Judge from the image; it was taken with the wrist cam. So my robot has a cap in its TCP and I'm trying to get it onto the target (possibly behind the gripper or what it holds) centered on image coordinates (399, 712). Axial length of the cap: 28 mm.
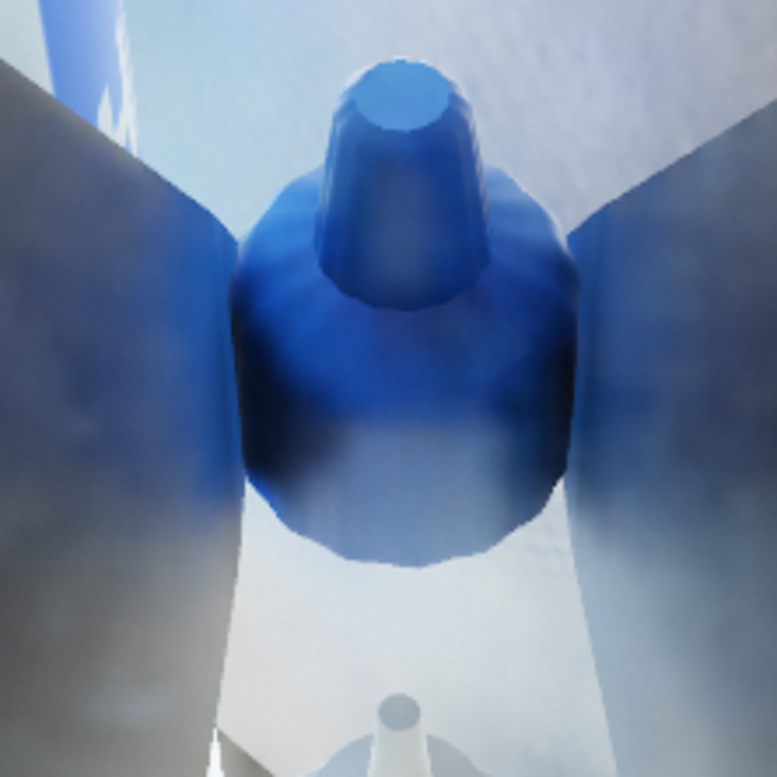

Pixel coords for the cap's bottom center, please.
[404, 413]
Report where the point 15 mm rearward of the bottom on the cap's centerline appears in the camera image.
[403, 260]
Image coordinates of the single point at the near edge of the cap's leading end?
[405, 569]
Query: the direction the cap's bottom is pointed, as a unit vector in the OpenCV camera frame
[0.04, 0.60, 0.80]
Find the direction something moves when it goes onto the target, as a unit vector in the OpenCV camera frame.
[0.03, 0.71, 0.70]
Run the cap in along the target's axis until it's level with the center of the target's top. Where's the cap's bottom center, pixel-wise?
[405, 709]
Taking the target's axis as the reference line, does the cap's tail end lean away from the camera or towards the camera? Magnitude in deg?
8.6 degrees towards
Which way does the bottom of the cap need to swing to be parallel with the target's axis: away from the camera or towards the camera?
Towards
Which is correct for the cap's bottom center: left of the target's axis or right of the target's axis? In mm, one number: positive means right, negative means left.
0.4
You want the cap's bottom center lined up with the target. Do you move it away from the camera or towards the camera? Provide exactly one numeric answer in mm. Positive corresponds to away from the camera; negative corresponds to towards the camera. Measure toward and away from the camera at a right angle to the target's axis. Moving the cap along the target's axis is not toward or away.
-0.2
